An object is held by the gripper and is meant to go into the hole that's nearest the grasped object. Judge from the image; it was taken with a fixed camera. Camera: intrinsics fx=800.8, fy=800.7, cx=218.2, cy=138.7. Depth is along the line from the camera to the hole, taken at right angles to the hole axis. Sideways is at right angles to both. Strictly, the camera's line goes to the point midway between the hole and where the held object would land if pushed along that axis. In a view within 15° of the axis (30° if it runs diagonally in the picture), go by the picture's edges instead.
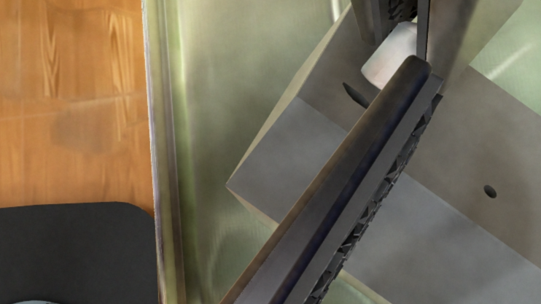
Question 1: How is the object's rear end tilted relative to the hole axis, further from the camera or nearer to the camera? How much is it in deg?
0°
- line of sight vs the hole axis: 55°
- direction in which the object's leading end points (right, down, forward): [-0.41, 0.60, 0.69]
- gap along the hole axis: 3.7 mm
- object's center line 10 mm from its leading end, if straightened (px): (401, 49)
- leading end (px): (372, 83)
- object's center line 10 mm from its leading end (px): (400, 49)
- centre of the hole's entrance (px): (357, 97)
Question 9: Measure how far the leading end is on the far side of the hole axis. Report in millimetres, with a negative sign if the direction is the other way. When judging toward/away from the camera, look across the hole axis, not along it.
1.7
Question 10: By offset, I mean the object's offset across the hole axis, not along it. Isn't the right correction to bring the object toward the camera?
Yes
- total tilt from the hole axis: 1°
